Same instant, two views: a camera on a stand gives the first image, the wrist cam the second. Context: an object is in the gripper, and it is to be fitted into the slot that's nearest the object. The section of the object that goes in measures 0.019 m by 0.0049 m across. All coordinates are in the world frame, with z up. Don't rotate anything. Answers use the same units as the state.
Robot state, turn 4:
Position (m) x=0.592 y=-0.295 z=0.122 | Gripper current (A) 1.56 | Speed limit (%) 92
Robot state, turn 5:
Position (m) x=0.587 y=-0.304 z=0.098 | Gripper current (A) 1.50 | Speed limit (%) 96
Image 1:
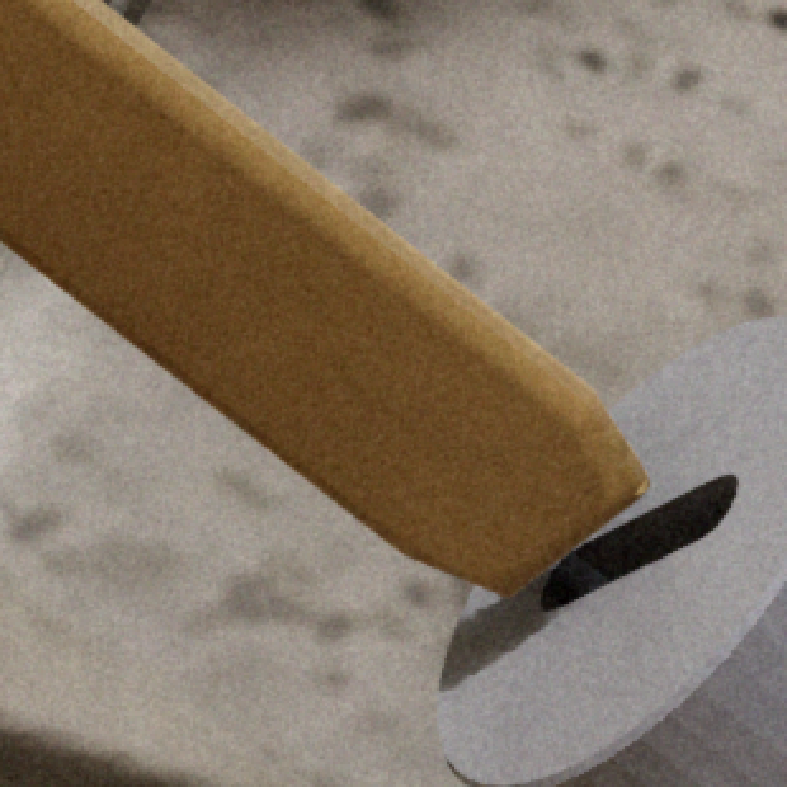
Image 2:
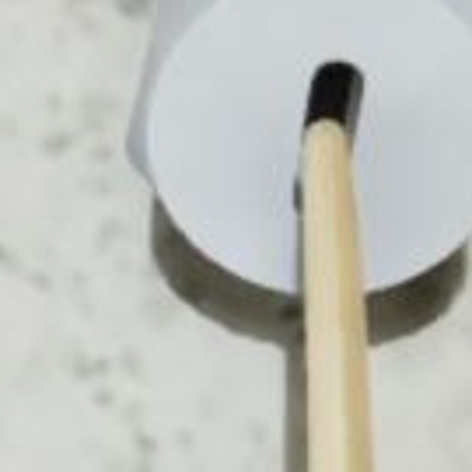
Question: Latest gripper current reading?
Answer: 1.50 A

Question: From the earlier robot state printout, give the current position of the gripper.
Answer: x=0.587 y=-0.304 z=0.098

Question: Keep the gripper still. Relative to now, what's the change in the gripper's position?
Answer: x=0.000 y=0.000 z=0.000

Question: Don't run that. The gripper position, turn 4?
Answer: x=0.592 y=-0.295 z=0.122
